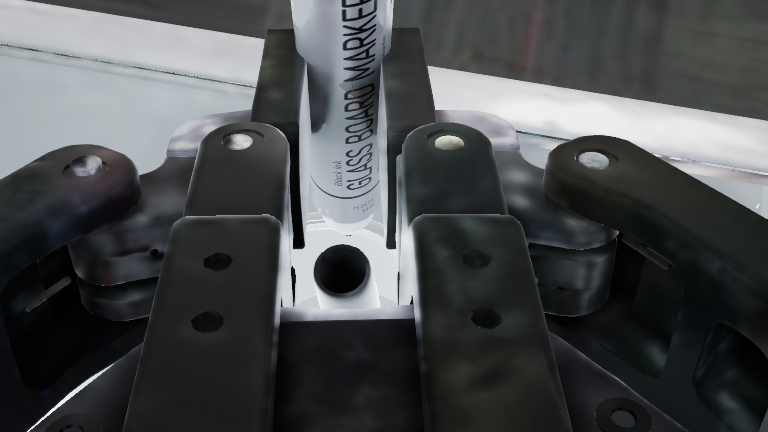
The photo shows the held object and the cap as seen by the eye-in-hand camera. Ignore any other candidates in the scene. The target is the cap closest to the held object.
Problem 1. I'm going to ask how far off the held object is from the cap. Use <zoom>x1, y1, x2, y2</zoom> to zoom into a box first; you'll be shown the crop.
<zoom>270, 180, 410, 320</zoom>
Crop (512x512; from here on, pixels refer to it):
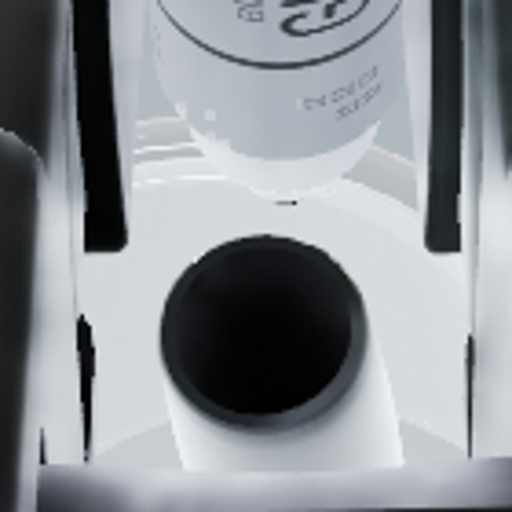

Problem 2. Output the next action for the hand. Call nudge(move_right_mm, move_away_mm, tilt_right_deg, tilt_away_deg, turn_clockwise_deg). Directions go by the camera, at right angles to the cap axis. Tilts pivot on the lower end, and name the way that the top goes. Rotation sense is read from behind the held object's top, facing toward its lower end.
nudge(-3.8, 1.2, -4, 0, 0)

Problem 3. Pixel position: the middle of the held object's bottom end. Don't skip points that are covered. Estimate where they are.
(286, 195)

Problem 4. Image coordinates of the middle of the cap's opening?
(262, 330)

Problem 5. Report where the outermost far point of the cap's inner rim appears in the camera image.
(243, 249)

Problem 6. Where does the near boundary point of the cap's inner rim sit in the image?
(281, 413)

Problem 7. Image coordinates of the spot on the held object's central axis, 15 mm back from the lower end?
(283, 104)

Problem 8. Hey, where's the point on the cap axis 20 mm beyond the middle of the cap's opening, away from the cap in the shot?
(237, 232)

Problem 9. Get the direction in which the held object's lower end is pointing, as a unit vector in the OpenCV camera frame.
[-0.03, 0.40, 0.92]

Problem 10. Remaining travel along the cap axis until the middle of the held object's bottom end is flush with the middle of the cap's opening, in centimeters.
2.76 cm

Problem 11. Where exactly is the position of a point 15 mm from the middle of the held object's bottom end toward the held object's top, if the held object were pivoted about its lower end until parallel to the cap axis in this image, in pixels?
(267, 105)

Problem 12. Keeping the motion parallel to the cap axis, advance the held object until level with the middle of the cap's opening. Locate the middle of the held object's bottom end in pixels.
(315, 333)
